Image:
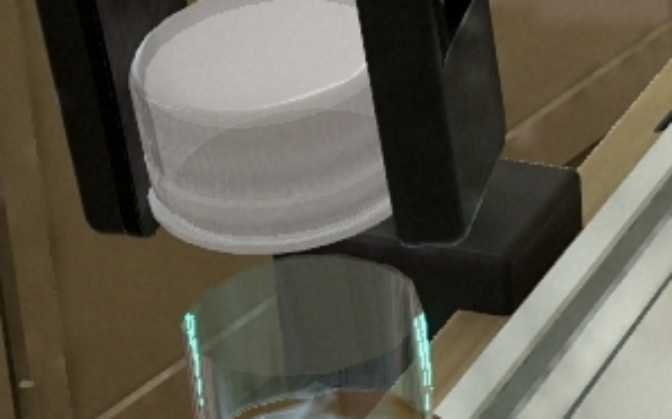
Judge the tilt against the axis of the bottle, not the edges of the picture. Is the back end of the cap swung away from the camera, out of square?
No
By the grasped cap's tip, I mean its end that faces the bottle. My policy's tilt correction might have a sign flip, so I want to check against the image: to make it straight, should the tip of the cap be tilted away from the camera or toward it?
The tip should be tilted toward the camera.
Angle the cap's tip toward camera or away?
toward
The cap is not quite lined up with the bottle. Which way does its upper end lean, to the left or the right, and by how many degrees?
To the left, 5°
